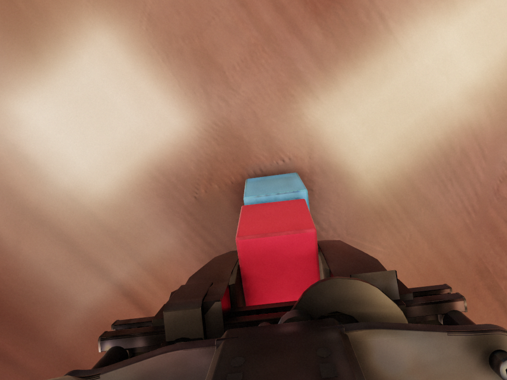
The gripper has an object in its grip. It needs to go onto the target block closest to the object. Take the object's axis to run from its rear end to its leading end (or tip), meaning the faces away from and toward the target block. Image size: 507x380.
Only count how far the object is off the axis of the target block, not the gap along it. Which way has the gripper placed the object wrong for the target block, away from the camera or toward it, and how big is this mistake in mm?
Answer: Away from the camera, 3.5 mm.
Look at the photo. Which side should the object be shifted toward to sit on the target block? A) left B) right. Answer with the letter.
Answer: B
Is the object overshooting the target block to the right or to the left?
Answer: left
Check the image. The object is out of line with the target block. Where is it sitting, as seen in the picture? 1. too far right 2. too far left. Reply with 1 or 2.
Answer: 2
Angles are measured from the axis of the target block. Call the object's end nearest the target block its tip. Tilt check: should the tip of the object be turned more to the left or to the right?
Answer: left
